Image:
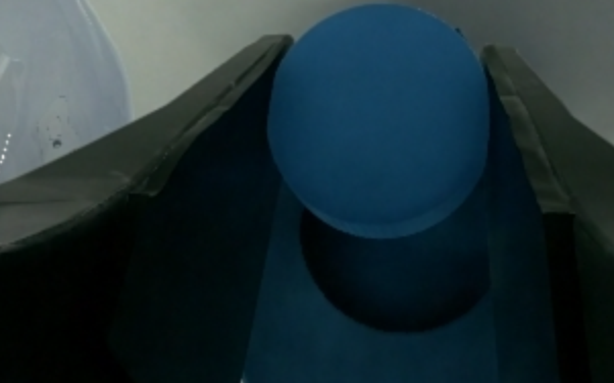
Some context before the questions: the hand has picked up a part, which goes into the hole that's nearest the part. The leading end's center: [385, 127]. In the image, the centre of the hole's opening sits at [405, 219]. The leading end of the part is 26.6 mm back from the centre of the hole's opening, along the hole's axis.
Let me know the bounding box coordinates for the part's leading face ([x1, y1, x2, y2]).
[278, 26, 491, 239]

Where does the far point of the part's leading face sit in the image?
[405, 27]

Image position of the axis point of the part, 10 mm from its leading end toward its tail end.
[379, 110]

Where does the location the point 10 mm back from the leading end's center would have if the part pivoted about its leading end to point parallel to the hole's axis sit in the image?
[389, 101]

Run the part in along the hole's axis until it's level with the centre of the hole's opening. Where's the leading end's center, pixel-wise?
[376, 181]

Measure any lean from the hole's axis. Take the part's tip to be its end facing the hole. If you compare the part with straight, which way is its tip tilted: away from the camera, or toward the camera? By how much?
Away from the camera, 9 degrees

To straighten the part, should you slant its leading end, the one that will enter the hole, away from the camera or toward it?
toward

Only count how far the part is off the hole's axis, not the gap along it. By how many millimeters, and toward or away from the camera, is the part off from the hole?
5.4 mm away from the camera.

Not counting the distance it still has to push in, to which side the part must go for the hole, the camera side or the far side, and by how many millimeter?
To the camera side, 5.4 mm.

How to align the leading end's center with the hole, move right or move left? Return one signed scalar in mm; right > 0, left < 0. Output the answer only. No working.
6.4

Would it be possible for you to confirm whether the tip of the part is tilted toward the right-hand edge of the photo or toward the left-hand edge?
It is tilted toward the right-hand edge.
